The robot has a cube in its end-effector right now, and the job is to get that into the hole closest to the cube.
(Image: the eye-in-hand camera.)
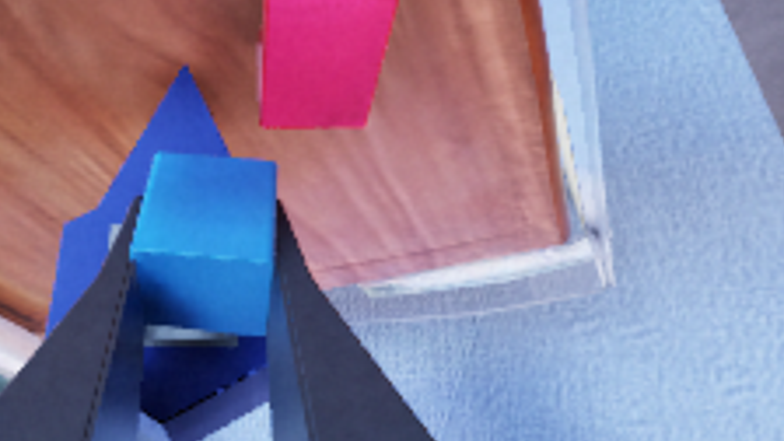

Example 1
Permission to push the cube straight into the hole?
Not yet. Swing the cube's tail end 5° left and 9° toward the camera, pivoting on its leading end. Turn it 5° counterclockwise, as seen from its tail end. Shift the cube 9.8 mm left and 6.2 mm away from the camera. Then guide it straight in.

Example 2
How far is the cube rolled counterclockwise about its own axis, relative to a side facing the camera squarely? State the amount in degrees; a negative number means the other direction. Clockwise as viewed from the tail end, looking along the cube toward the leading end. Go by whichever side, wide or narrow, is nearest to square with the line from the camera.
-7
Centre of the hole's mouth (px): (170, 282)
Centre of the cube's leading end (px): (210, 280)
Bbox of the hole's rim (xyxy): [105, 230, 231, 339]
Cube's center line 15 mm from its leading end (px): (209, 242)
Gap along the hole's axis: 9.1 mm
